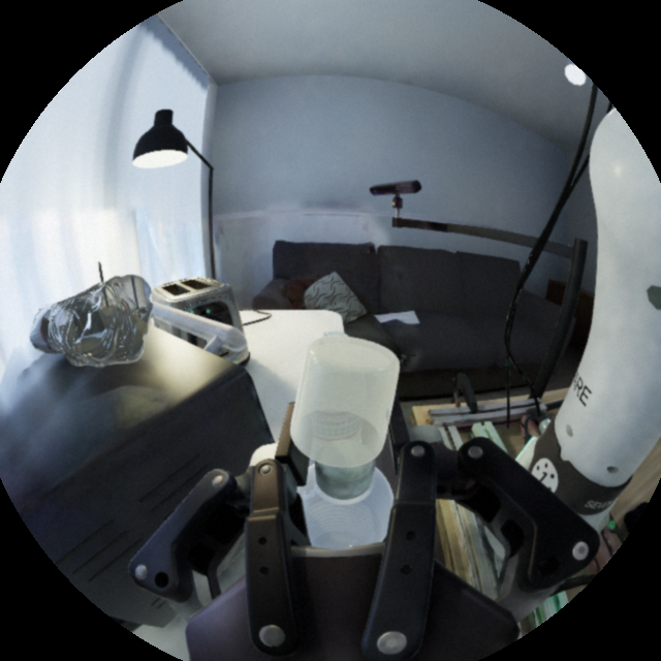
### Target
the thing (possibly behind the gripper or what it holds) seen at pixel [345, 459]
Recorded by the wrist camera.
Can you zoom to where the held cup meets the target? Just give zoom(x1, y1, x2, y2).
zoom(190, 320, 420, 550)
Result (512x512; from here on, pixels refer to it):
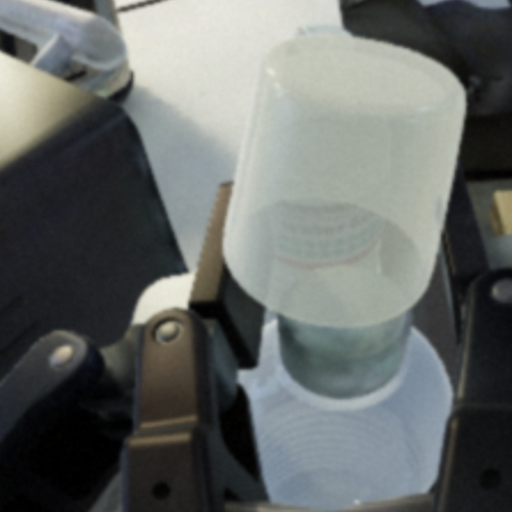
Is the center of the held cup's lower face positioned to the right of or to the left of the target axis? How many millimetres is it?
Left, 4 mm
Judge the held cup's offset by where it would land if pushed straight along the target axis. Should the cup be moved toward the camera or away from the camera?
toward the camera
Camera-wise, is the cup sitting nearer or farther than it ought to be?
farther
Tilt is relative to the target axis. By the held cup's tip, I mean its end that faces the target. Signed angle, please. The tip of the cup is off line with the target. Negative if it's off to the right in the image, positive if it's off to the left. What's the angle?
8°
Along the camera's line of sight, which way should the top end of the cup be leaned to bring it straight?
Toward the camera
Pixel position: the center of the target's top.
(345, 309)
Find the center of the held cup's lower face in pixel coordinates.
(328, 253)
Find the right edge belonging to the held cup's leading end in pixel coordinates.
(429, 265)
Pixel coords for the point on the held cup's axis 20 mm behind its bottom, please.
(347, 164)
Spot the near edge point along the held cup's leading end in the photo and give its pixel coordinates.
(324, 328)
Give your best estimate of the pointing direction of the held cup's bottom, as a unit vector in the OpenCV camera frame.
[-0.15, 0.95, 0.27]
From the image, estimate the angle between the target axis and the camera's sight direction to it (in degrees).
37°
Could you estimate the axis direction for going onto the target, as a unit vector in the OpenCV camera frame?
[-0.01, 0.91, 0.41]
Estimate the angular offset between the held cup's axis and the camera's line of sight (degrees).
51°
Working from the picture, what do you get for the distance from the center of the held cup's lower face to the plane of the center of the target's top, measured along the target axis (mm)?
13 mm
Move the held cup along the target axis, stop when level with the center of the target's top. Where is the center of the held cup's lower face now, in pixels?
(326, 294)
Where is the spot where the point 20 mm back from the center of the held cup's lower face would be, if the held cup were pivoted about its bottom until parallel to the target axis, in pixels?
(330, 172)
